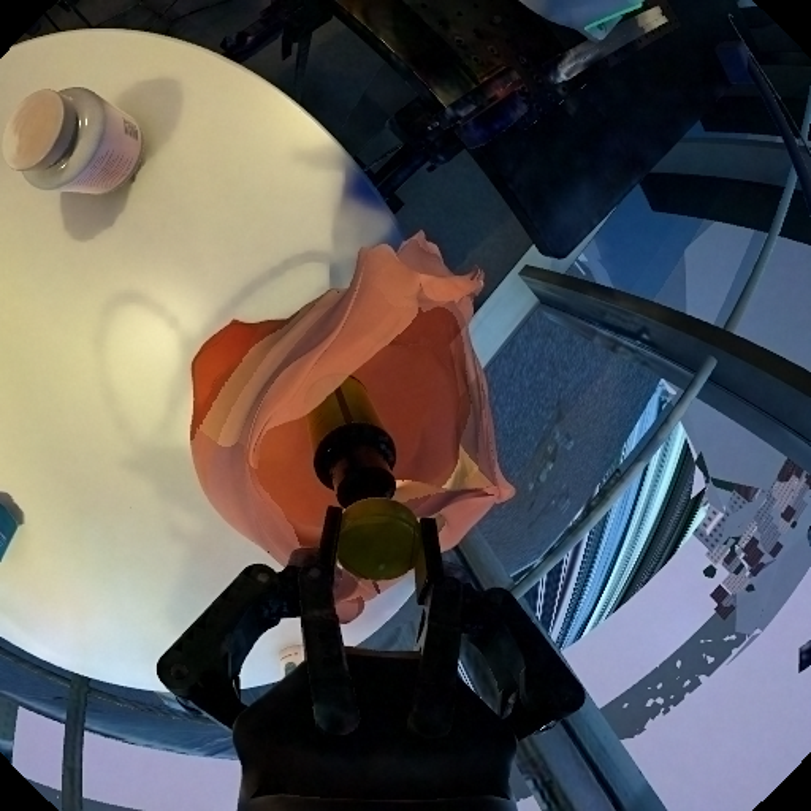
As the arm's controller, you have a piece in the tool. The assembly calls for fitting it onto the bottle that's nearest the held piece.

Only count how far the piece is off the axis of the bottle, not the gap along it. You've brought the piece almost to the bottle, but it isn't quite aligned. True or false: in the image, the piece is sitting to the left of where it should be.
True
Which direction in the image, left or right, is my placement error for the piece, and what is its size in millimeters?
Left, 1.3 mm
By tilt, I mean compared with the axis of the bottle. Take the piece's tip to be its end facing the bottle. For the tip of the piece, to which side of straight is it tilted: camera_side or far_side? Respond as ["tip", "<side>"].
["tip", "far_side"]
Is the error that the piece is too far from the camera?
Yes
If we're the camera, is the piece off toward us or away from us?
away from us
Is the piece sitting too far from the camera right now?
Yes
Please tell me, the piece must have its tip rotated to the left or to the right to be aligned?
To the left.
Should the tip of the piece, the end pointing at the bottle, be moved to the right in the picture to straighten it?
No
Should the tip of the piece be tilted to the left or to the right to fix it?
The tip should be tilted to the left.
